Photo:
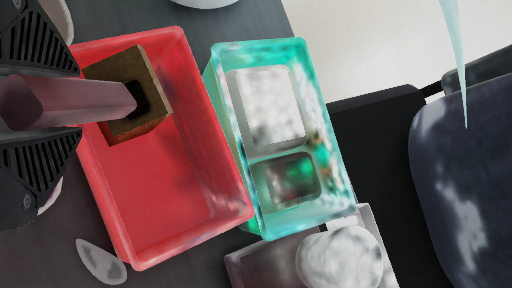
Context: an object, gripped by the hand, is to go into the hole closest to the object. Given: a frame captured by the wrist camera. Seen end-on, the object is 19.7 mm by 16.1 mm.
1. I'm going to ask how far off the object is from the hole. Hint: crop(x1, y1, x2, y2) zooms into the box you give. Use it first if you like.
crop(60, 40, 190, 170)
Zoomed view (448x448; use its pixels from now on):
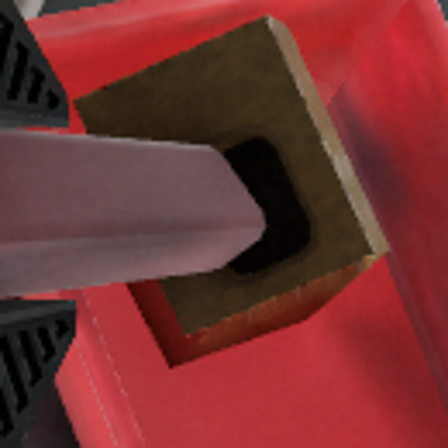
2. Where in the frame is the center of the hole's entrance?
[242, 206]
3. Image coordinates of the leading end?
[206, 208]
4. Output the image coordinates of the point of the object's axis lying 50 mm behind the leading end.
[86, 211]
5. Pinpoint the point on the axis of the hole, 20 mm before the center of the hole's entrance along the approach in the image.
[215, 208]
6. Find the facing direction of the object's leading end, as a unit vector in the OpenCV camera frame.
[0.07, -0.10, 0.99]
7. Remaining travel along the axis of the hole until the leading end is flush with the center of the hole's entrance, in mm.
Unclear when looking along the axis: about 0 to 9 mm. A look from the side would help.
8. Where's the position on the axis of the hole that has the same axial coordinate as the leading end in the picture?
[239, 206]
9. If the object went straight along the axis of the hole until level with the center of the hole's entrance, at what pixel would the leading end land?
[210, 208]
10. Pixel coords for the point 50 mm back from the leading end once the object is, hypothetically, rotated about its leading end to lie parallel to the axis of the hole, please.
[123, 215]
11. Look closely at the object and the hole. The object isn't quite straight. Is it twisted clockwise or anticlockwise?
anticlockwise
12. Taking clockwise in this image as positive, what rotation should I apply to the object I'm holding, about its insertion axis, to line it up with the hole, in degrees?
+12°
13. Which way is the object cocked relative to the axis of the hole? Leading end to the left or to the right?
right
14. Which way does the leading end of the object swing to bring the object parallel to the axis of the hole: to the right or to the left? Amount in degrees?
left, 6°
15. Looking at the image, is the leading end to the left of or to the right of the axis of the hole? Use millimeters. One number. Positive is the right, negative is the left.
-5.7
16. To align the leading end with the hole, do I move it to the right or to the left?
right
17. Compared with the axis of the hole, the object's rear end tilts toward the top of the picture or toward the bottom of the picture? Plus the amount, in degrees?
up, 1°
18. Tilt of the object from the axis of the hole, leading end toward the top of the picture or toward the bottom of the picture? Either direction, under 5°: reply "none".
none
